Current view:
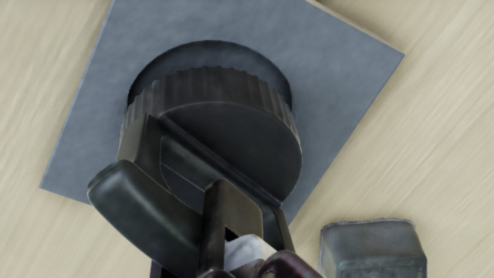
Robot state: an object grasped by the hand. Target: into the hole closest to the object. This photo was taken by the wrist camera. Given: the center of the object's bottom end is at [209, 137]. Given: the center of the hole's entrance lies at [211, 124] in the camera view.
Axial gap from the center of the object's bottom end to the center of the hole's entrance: 9.1 mm
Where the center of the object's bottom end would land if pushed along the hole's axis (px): [208, 126]
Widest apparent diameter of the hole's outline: 174 px
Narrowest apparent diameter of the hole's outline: 155 px
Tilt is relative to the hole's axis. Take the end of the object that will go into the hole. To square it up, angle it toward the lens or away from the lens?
Away from the lens
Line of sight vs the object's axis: 42°
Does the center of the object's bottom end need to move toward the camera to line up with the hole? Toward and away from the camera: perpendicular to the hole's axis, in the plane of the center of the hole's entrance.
Yes
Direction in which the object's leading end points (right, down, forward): [-0.10, -0.66, 0.74]
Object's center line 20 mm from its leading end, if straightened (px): [210, 162]
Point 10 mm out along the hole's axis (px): [212, 135]
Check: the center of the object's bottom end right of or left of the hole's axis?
Left
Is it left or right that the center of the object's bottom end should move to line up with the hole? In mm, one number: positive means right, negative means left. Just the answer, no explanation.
1.5
